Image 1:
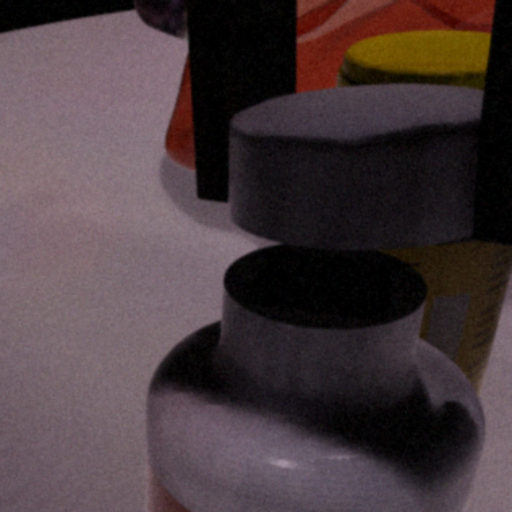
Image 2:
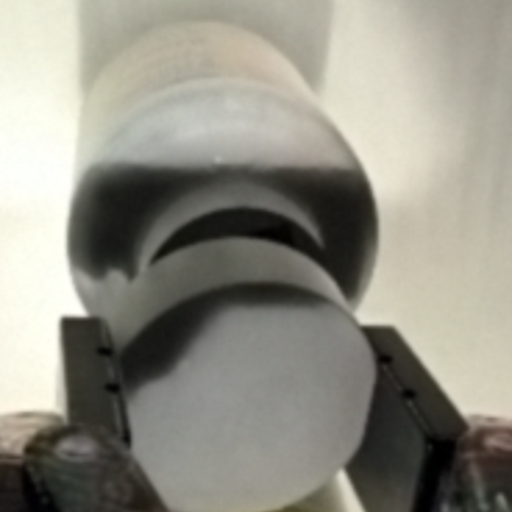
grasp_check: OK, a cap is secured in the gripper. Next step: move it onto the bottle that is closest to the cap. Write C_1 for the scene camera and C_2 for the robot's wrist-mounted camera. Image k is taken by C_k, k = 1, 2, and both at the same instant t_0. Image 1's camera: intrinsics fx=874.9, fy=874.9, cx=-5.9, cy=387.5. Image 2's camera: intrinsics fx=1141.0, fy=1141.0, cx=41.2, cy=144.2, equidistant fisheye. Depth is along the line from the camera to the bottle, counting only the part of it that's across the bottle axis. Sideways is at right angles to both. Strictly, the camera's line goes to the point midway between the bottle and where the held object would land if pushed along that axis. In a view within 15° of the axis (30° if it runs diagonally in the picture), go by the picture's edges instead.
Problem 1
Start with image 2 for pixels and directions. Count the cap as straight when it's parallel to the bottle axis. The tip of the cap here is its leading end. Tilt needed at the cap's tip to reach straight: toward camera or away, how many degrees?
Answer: Away, 4°
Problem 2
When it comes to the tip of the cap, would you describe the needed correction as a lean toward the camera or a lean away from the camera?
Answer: Away
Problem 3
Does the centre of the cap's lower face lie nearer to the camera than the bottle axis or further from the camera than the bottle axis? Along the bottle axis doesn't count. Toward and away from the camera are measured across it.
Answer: further
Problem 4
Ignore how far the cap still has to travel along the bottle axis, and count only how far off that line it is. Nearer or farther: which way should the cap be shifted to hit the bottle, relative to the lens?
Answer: Nearer
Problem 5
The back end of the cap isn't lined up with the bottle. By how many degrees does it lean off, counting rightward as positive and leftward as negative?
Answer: +4°
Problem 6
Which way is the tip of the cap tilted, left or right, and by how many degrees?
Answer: Left, 4 degrees
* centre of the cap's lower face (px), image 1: (359, 206)
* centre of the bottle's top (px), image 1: (322, 281)
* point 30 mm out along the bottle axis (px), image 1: (346, 92)
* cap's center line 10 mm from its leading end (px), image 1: (364, 141)
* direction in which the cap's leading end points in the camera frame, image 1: [0.12, 0.88, 0.46]
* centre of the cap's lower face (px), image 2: (226, 357)
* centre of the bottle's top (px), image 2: (238, 299)
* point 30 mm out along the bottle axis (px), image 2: (260, 391)
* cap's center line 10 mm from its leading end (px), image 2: (238, 392)
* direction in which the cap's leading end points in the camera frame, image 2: [-0.03, -0.33, 0.94]
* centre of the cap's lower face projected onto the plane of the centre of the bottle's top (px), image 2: (219, 323)
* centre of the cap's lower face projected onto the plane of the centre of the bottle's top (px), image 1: (349, 275)
